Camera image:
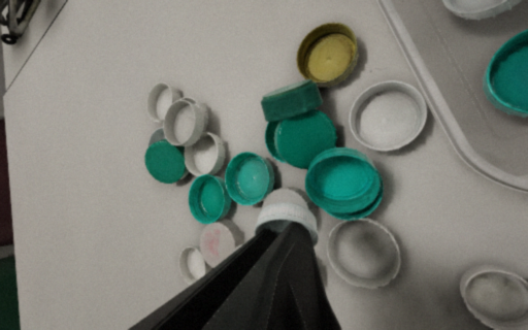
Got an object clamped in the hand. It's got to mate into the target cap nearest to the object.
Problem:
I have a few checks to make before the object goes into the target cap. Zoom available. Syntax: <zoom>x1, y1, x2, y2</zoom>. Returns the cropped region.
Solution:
<zoom>220, 70, 460, 310</zoom>
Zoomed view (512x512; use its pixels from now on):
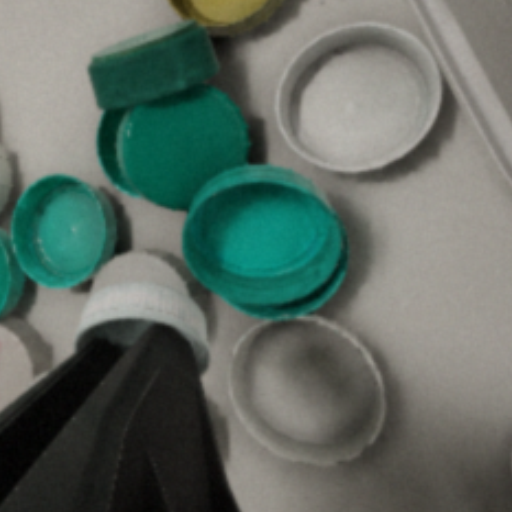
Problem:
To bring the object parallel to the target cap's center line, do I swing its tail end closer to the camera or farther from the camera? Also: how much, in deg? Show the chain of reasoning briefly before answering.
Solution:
If it were straight, the object would be seen about 45° from end-on
It's seen about 55° from end-on
Its tail end leans 55 - 45 = 10° farther from the camera, so its leading end points closer to the camera
=> Closer, 10 degrees
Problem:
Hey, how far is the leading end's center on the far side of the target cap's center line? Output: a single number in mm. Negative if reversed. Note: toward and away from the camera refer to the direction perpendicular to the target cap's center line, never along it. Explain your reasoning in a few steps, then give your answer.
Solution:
Leading end at (143, 315), target cap at (258, 247)
Gap along the axis ≈ 34.7 mm
Pushed straight in, it lands at (163, 226)
Its miss has a component of 12.5 px closer to the camera
Scale that way ≈ 3.02 px/mm
Offset = 12.5 / 3.02 = 4.1 mm
=> -4.1
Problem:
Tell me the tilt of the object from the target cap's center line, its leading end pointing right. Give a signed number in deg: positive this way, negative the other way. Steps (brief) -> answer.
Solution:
Leading end at (143, 315)
10 mm back along its center line: (140, 357)
If it were straight, that would be at (136, 350)
The difference has a component of 4.1 px right
At about 4.95 px/mm, that's 4.1 / 4.95 = 0.8 mm
Its tail end leans asin(0.8 / 10) = 5° that way, so its leading end points left
=> -5
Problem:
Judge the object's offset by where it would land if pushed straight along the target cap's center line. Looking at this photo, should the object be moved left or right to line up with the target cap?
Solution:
It should be moved right.
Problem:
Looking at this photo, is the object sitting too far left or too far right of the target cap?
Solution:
It's sitting too far left.
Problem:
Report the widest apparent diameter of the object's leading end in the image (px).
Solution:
121 px
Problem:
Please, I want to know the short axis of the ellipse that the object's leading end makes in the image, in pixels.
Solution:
70 px
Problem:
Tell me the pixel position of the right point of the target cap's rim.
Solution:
(338, 255)
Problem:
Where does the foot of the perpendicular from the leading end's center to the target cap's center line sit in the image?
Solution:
(263, 345)
